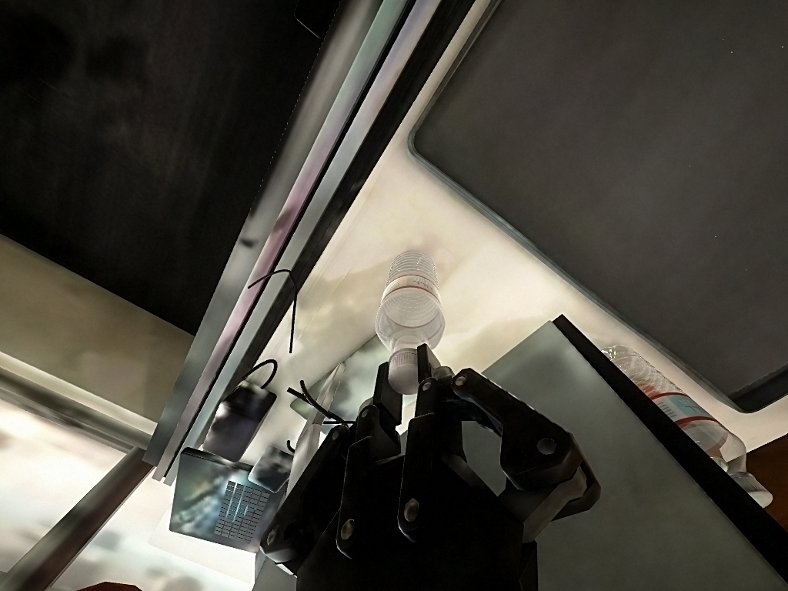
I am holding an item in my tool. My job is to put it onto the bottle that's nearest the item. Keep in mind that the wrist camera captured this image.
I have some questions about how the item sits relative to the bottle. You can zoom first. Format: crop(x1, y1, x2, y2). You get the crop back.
crop(350, 310, 450, 410)
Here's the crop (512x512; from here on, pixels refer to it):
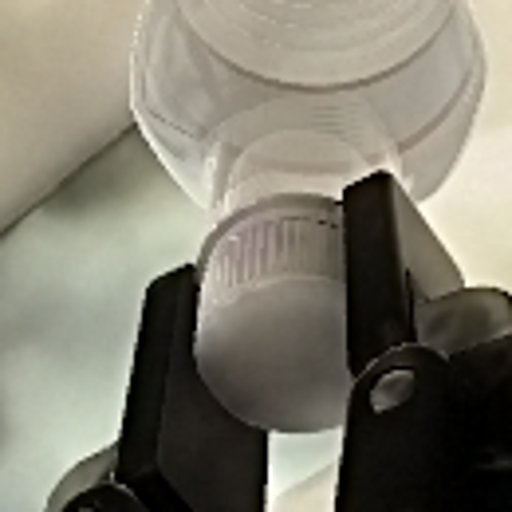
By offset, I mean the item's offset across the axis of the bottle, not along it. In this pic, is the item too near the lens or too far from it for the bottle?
Too near
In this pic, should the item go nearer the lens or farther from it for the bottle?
Farther
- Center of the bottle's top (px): [297, 248]
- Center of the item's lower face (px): [297, 274]
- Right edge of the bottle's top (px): [377, 253]
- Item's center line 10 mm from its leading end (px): [297, 325]
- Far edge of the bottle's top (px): [294, 310]
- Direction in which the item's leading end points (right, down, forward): [0.05, -0.43, 0.90]
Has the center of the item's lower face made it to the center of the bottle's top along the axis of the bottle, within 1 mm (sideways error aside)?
No
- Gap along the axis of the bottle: 10.4 mm
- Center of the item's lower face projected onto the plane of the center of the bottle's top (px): [300, 226]
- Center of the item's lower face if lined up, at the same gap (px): [295, 296]
